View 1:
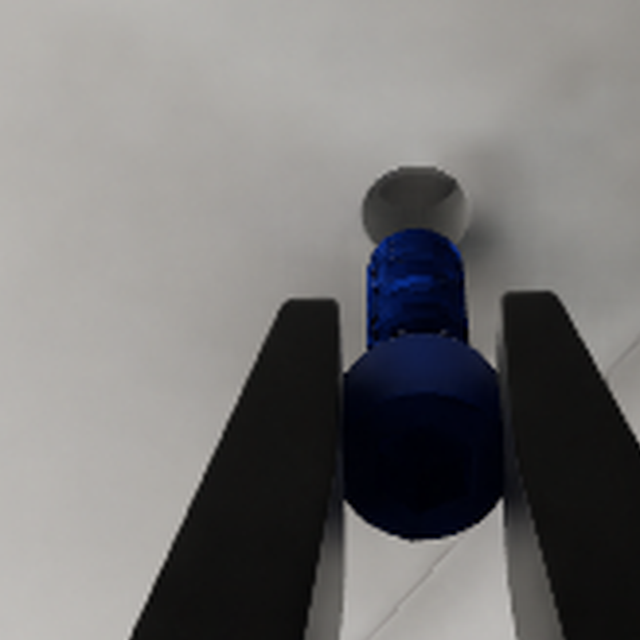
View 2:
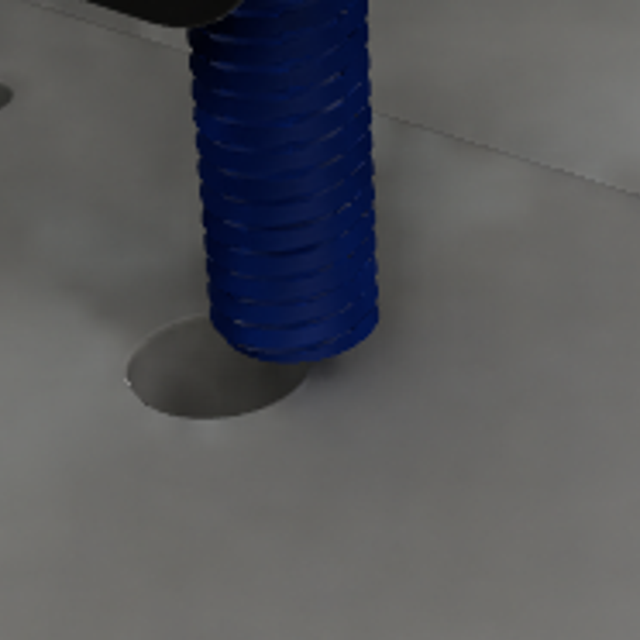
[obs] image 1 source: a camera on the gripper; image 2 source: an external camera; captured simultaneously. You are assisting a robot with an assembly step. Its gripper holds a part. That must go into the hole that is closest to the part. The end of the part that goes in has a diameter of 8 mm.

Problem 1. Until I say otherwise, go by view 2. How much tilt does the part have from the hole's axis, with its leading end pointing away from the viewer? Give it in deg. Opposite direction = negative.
0
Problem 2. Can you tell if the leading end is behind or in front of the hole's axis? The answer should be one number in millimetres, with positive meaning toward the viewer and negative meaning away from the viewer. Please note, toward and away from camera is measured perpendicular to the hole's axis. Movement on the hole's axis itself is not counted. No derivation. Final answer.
0.5
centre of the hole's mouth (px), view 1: [415, 213]
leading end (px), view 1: [415, 267]
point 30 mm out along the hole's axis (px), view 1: [422, 415]
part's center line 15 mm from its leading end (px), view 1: [419, 365]
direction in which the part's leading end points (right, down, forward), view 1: [-0.01, -0.32, 0.95]
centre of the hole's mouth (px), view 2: [218, 362]
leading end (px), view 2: [294, 319]
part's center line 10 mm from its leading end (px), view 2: [283, 127]
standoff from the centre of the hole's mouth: 2.3 mm
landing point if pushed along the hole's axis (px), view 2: [296, 359]
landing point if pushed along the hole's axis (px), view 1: [414, 254]
